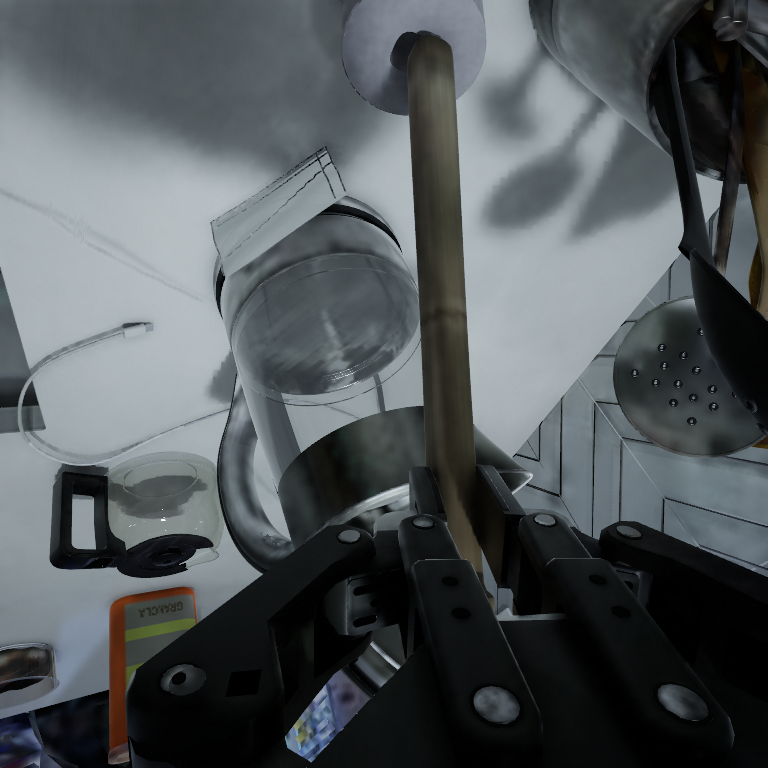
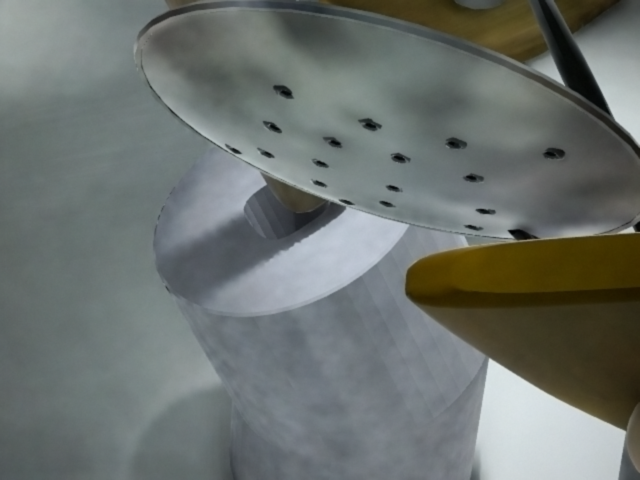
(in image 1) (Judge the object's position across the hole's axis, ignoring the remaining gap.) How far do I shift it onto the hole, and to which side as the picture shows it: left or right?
7.7 mm to the left

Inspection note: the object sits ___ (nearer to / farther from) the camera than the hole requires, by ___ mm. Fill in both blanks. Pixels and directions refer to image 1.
Nearer to, 3.5 mm

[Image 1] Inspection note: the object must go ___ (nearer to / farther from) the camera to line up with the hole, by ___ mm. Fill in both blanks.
Farther from, 3.5 mm

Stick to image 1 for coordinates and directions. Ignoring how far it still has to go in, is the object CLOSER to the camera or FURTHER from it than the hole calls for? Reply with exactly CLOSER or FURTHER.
CLOSER
